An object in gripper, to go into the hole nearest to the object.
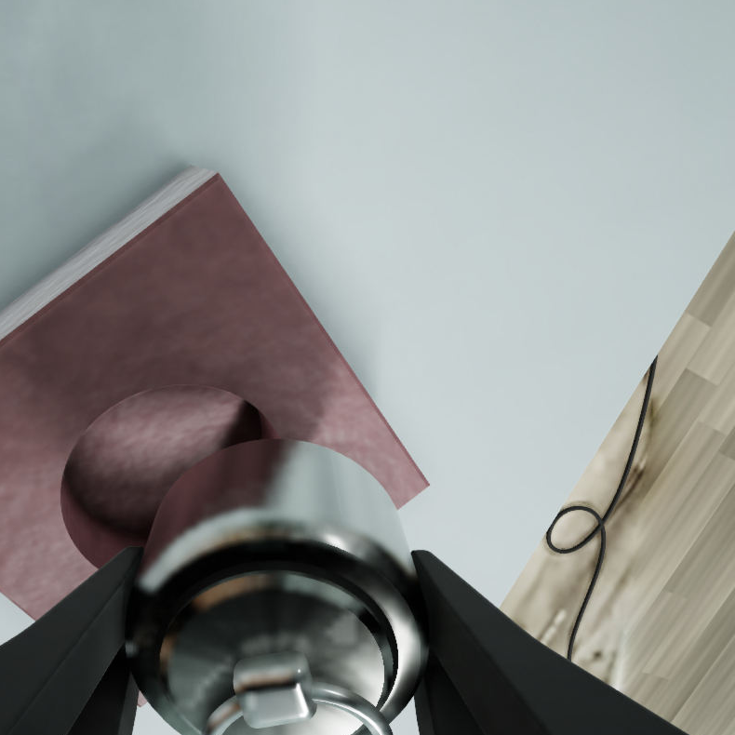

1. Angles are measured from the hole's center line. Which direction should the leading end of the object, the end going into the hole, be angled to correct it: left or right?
left

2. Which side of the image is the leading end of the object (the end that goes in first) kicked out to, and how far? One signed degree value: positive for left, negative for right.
-16°

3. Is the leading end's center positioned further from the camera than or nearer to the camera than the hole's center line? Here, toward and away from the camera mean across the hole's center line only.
further

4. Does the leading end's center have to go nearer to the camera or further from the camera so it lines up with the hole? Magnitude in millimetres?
7.0 mm nearer

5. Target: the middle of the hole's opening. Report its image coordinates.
(179, 491)

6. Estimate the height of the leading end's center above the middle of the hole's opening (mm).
20.8

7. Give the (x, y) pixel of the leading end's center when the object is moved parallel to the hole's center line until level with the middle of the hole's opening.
(248, 494)

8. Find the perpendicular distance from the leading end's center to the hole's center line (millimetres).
14.3
